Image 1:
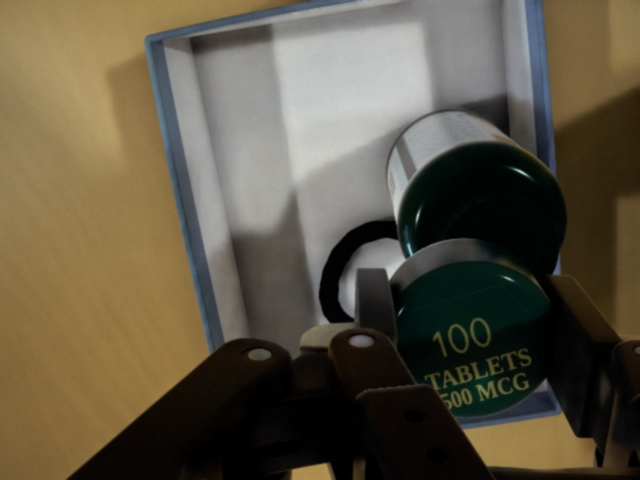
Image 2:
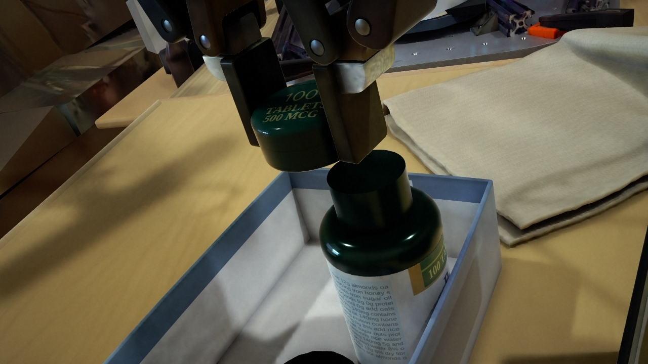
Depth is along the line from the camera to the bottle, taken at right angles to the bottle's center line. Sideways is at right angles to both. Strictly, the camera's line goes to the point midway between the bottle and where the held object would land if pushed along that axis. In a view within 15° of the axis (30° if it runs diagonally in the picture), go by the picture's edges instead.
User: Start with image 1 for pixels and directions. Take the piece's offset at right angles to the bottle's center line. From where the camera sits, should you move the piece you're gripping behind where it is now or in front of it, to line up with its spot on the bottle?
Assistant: In front
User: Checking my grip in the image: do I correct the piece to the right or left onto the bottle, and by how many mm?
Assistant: Right, 15.4 mm
